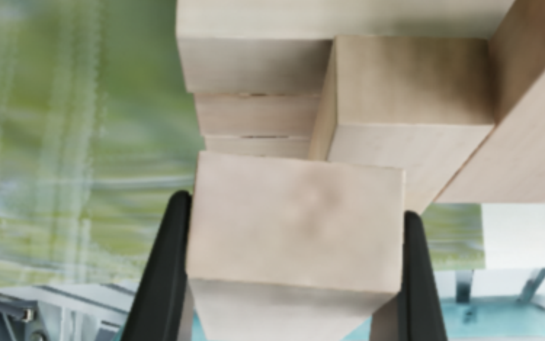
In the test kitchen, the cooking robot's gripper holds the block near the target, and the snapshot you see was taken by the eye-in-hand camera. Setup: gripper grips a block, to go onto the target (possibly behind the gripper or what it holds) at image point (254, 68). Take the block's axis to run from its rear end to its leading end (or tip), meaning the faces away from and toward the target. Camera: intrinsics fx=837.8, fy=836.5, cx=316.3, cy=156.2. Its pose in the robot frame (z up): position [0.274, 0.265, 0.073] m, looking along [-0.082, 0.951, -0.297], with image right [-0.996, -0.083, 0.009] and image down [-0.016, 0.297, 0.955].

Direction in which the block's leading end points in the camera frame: [0.06, -0.95, 0.31]
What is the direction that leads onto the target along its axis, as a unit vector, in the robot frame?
[0.00, 0.00, -1.00]
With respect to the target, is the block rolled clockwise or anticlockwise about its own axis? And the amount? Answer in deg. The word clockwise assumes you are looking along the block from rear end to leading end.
0.5 degrees clockwise
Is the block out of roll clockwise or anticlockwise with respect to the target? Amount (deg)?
0.5 degrees clockwise
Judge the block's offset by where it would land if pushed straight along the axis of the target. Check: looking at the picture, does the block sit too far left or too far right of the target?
Too far right
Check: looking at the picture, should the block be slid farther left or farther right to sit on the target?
Farther left
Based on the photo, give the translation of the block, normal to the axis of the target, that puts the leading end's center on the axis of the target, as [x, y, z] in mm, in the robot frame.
[5.1, 2.0, 0.0]
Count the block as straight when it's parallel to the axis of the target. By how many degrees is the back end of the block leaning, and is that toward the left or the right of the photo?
4.2°, toward the left.
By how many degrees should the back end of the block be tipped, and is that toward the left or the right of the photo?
4.2°, toward the right.
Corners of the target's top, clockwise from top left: (173, 34), (335, 39), (321, 96), (183, 93)
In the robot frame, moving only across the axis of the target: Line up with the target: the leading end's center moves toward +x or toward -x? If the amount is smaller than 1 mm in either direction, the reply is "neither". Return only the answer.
+x
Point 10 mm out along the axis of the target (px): (253, 124)
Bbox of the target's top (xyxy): [173, 34, 335, 96]
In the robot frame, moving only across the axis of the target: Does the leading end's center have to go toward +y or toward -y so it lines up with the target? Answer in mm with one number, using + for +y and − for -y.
2.0
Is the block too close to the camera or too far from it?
Too close
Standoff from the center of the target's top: 28.1 mm
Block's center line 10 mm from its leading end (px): (279, 292)
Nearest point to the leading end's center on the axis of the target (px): (251, 231)
